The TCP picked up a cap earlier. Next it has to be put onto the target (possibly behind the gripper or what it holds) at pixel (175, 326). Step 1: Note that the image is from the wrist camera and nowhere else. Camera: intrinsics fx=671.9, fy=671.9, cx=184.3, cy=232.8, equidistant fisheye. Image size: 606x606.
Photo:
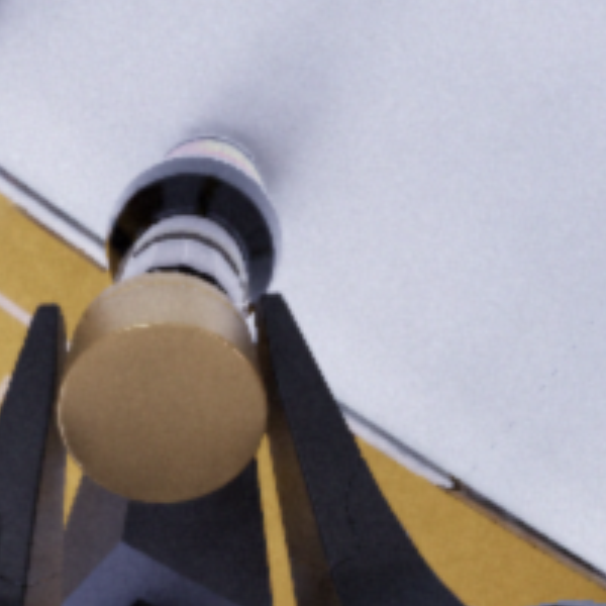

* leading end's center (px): (162, 358)
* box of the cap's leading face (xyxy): [71, 269, 254, 436]
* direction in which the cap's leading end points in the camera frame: [-0.06, -0.28, 0.96]
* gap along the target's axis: 1.93 cm
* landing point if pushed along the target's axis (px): (168, 327)

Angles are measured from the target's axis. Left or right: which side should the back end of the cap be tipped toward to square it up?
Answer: Left

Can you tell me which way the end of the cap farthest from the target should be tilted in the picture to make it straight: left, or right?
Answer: Left

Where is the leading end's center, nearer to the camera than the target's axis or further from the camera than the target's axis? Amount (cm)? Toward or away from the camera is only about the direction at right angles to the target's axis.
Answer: 0.05 cm further
